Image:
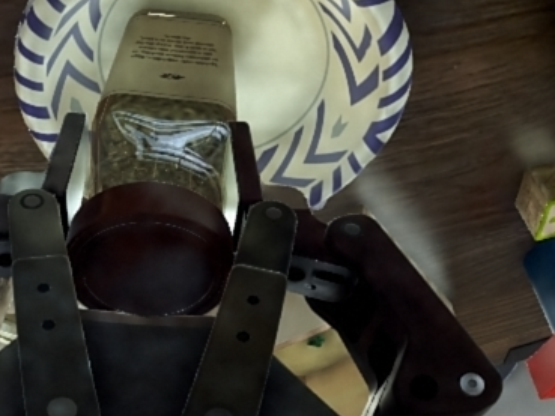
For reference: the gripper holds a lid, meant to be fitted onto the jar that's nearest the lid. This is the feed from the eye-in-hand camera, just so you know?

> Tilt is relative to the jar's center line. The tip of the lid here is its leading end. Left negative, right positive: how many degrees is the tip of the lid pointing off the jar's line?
-4°

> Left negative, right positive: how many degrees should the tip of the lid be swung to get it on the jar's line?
4°

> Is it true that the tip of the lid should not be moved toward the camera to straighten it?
No

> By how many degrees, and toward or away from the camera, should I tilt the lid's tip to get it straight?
4 degrees, toward the camera.
